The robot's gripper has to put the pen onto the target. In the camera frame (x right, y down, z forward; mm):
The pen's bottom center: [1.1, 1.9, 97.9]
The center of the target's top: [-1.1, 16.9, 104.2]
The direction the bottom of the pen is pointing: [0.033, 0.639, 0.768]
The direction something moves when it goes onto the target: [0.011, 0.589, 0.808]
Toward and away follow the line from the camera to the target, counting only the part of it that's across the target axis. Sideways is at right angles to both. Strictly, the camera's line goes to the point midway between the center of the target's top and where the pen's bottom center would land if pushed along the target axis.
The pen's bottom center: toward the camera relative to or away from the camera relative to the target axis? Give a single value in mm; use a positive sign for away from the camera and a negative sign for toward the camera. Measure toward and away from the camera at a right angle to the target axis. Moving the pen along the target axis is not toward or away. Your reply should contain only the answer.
8.3
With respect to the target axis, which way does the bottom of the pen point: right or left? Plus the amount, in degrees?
Right, 1°
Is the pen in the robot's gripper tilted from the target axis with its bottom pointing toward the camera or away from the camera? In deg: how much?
Toward, 4°
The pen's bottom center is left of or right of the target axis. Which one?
Right
